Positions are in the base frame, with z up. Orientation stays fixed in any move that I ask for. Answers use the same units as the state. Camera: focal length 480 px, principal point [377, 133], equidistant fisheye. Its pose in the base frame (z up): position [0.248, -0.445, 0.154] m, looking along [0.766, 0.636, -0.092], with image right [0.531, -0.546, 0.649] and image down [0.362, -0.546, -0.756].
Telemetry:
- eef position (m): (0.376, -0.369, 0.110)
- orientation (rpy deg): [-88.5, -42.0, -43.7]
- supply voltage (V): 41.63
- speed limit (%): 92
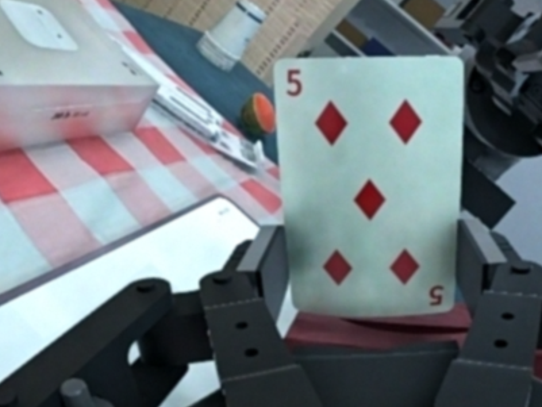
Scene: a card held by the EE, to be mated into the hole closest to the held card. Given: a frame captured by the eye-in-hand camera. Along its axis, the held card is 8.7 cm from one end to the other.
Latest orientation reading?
[-88.5, -42.0, -43.7]
